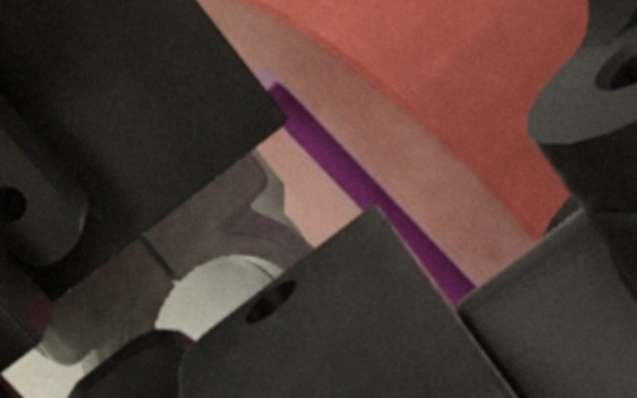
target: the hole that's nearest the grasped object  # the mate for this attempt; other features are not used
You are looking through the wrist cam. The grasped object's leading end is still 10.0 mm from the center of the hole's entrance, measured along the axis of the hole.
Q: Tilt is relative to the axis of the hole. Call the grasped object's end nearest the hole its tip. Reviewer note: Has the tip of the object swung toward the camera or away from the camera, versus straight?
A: The tip has swung 10° away from the camera.

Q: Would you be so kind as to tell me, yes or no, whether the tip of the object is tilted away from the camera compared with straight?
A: Yes

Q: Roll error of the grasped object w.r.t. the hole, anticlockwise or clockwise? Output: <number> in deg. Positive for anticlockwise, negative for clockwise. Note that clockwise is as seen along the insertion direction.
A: -14

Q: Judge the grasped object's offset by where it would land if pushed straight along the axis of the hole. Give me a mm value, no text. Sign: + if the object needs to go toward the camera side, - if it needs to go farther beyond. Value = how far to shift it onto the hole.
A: 4.5
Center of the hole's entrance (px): (393, 222)
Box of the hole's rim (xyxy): [258, 77, 540, 353]
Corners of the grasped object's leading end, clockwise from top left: (199, 124), (235, 116), (428, 369), (381, 359)
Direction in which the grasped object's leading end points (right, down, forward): [0.66, -0.64, 0.39]
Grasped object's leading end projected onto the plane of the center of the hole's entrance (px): (361, 200)
